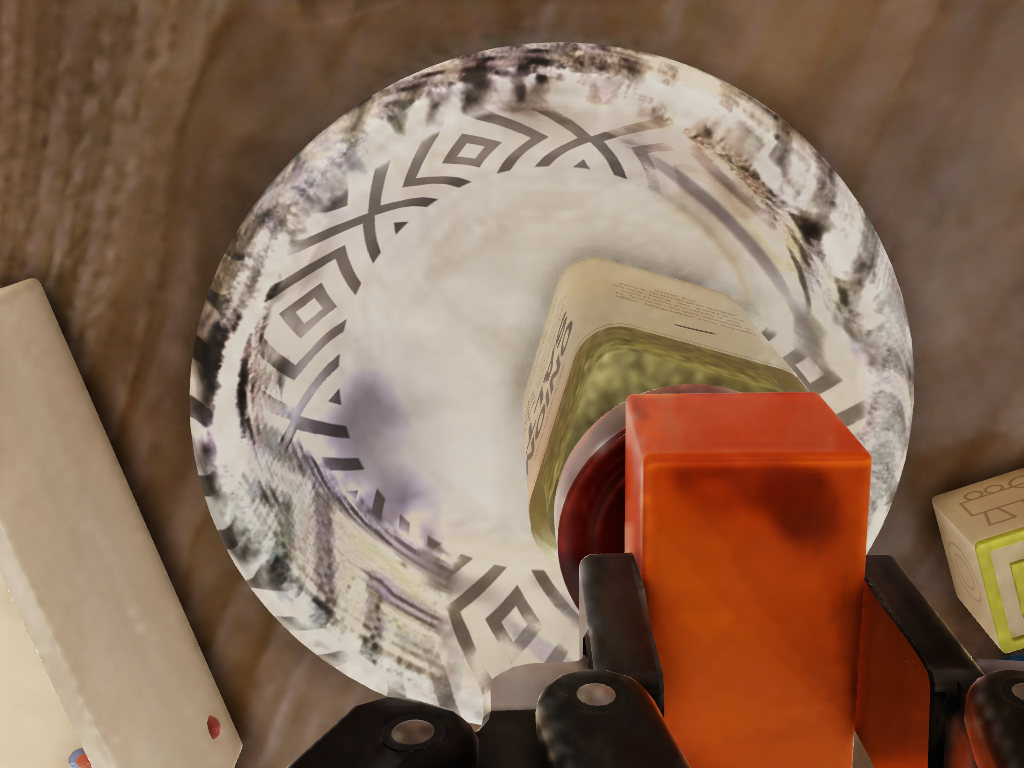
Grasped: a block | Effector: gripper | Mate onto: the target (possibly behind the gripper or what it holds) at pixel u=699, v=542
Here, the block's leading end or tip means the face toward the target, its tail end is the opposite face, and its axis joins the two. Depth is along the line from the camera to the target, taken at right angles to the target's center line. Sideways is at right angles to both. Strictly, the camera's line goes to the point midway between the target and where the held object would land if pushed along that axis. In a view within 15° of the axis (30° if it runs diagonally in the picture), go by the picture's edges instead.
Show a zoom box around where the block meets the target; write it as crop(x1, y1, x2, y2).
crop(450, 228, 990, 768)
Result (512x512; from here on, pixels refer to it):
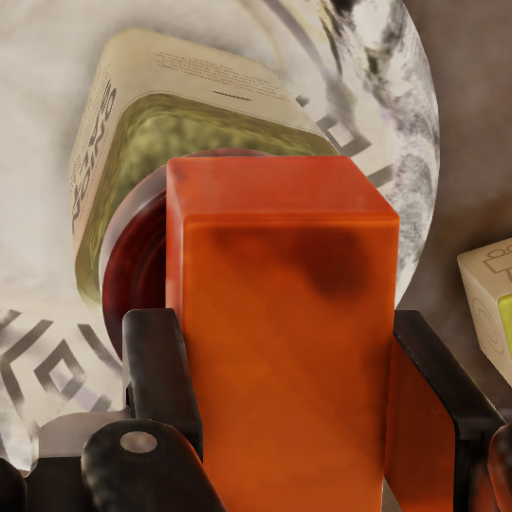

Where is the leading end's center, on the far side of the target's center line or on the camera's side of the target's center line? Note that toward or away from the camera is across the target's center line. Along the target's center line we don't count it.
Far side

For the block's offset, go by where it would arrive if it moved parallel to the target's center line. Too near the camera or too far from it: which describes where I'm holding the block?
Too far from it.

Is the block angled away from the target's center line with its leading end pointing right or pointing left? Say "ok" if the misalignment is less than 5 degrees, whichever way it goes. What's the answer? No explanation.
ok
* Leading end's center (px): (252, 331)
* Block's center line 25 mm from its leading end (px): (279, 405)
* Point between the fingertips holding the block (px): (270, 363)
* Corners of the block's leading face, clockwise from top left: (166, 156), (350, 153), (332, 493), (163, 494)
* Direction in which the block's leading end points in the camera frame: [0.01, -0.27, 0.96]
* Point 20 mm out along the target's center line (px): (256, 352)
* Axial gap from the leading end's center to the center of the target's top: 1 mm
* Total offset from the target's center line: 6 mm
